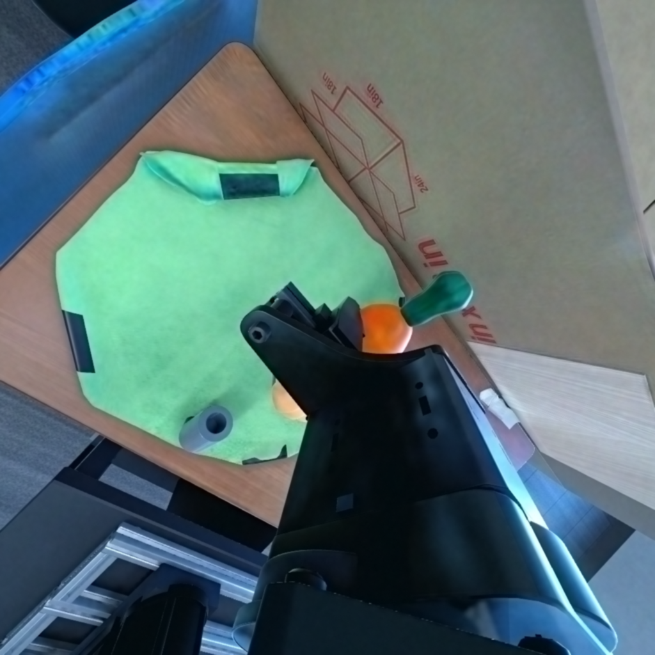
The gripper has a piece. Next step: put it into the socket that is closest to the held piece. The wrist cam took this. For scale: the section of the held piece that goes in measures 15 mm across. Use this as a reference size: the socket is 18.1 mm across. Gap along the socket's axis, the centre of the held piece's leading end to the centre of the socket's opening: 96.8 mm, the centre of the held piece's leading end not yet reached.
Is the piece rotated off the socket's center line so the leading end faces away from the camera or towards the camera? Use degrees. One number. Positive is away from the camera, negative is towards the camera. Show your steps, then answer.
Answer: Leading end at (283, 385)
50 mm back along its center line: (337, 352)
If it were straight, that would be at (336, 353)
The difference has a component of 0.6 px away from the camera
At about 0.95 px/mm, that's 0.6 / 0.95 = 0.6 mm
Its back end leans asin(0.6 / 50) = 1° that way, so its leading end points towards the camera
=> -1
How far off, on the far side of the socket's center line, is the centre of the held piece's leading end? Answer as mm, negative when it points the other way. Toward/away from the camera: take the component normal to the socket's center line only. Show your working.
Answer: Leading end at (283, 385), socket at (216, 422)
Gap along the axis ≈ 96.8 mm
Pushed straight in, it lands at (216, 424)
Its miss has a component of 0.4 px towards the camera
Scale that way ≈ 1.17 px/mm
Offset = 0.4 / 1.17 = 0.3 mm
=> -0.3
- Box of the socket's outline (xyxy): [205, 412, 226, 433]
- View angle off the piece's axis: 43°
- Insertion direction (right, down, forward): [-0.70, 0.49, 0.52]
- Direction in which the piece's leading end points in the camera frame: [-0.71, 0.49, 0.51]
